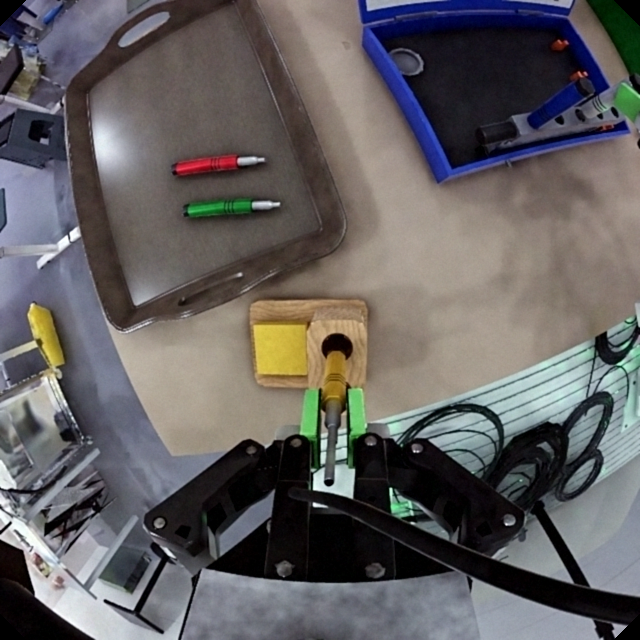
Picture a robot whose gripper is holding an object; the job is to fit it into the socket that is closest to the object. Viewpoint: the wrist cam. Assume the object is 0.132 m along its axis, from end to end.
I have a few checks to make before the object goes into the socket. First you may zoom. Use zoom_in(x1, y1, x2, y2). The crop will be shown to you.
zoom_in(290, 300, 390, 400)
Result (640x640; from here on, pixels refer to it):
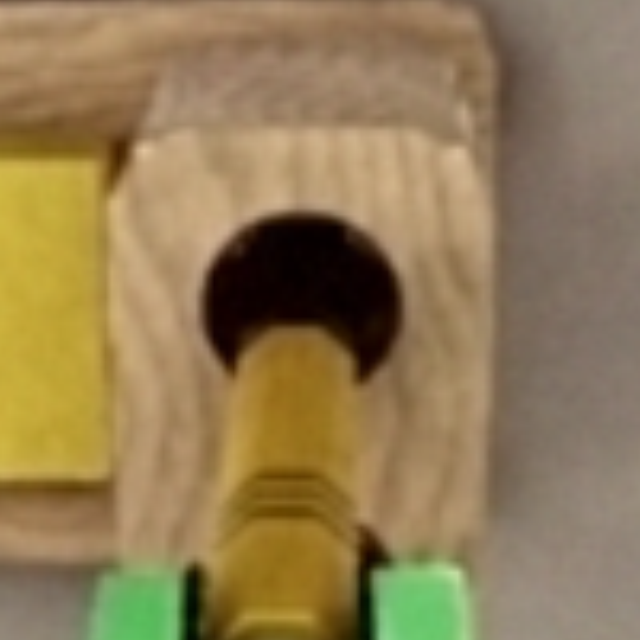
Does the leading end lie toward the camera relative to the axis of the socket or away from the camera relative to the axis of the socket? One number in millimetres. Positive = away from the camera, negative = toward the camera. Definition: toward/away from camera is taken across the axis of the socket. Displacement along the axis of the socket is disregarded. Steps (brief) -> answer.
Leading end at (298, 354), socket at (301, 307)
Gap along the axis ≈ 6.5 mm
Pushed straight in, it lands at (299, 336)
Its miss has a component of 28.9 px away from the camera
Scale that way ≈ 7.87 px/mm
Offset = 28.9 / 7.87 = 3.7 mm
Final answer: 3.7
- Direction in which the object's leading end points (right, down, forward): [0.07, -0.24, 0.97]
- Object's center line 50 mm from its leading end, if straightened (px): (285, 538)
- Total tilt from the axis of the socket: 1°
